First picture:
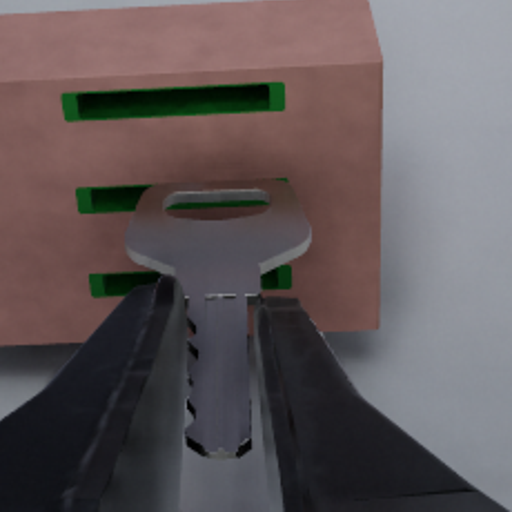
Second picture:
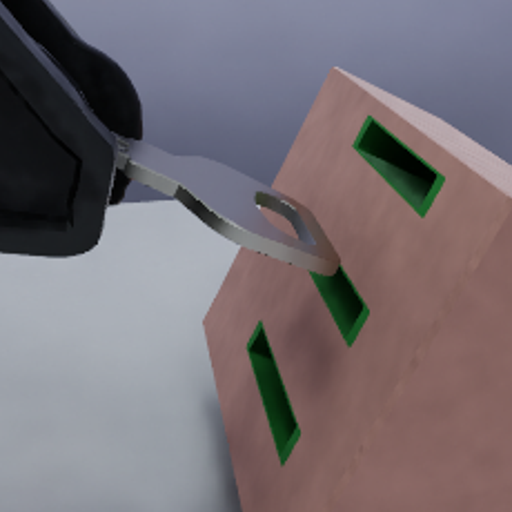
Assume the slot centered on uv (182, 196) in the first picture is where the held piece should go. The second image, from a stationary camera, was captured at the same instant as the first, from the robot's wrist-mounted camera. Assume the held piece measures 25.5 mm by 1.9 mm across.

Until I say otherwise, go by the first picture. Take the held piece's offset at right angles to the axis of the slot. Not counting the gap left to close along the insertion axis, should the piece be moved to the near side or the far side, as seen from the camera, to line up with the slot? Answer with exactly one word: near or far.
far
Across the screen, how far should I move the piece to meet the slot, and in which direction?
5 mm to the left
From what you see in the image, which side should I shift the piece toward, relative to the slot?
The left
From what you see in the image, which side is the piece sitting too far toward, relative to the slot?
The right
